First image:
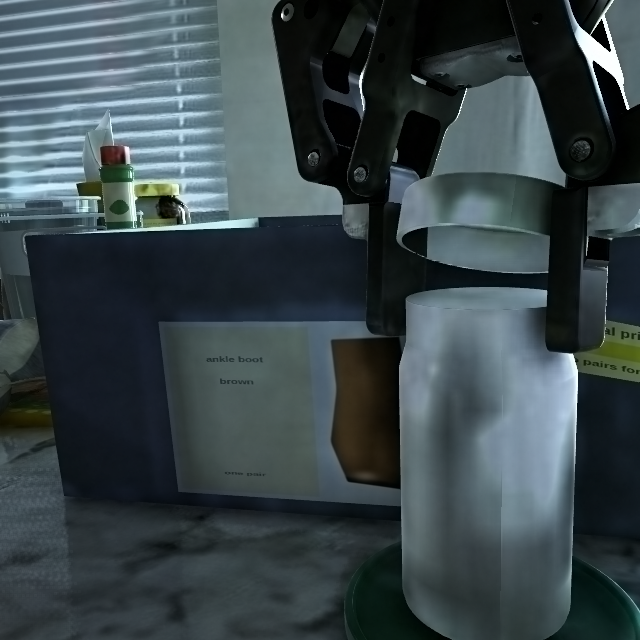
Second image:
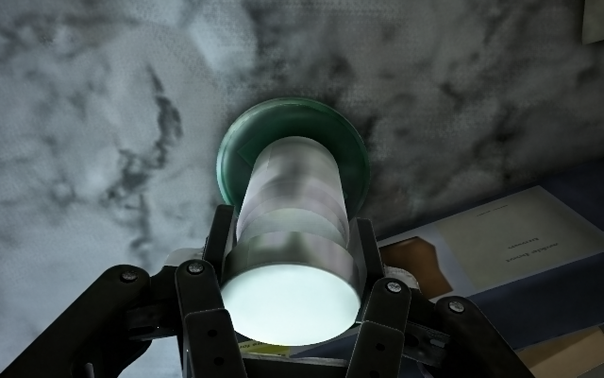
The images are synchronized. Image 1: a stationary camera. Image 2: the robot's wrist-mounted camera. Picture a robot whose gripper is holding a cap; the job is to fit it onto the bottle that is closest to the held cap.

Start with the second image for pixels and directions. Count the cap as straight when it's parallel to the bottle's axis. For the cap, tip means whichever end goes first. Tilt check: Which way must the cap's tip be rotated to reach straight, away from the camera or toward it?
The tip must be rotated 20° away from the camera.
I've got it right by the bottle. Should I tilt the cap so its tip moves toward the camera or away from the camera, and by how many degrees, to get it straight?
Tip away from the camera, 20°
